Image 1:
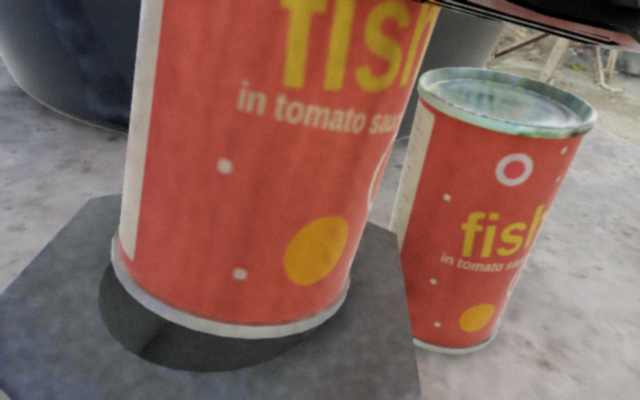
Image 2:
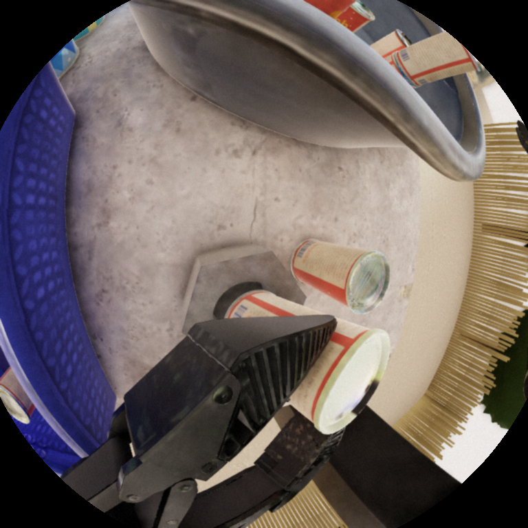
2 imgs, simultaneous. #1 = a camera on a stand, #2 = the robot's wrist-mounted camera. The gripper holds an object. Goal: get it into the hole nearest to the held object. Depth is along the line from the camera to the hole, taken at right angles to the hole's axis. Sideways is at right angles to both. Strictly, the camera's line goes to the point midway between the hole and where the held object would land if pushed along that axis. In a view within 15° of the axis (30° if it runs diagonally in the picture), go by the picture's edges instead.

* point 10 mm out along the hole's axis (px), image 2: x=252, y=321
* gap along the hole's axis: 7.8 mm
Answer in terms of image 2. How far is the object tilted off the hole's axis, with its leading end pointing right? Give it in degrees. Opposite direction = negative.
-13
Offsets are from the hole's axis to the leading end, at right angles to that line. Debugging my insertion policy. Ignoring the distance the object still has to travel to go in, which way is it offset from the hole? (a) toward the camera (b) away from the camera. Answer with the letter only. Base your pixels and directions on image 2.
b
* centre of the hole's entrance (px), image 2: x=248, y=315
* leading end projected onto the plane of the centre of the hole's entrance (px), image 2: x=252, y=319
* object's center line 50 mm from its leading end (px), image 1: x=289, y=23
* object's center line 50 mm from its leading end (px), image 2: x=302, y=353
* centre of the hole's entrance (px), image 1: x=222, y=275
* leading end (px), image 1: x=237, y=257
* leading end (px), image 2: x=255, y=323
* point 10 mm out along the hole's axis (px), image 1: x=221, y=241
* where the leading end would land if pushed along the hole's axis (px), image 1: x=237, y=283
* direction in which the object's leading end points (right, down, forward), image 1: [-0.26, 0.88, 0.39]
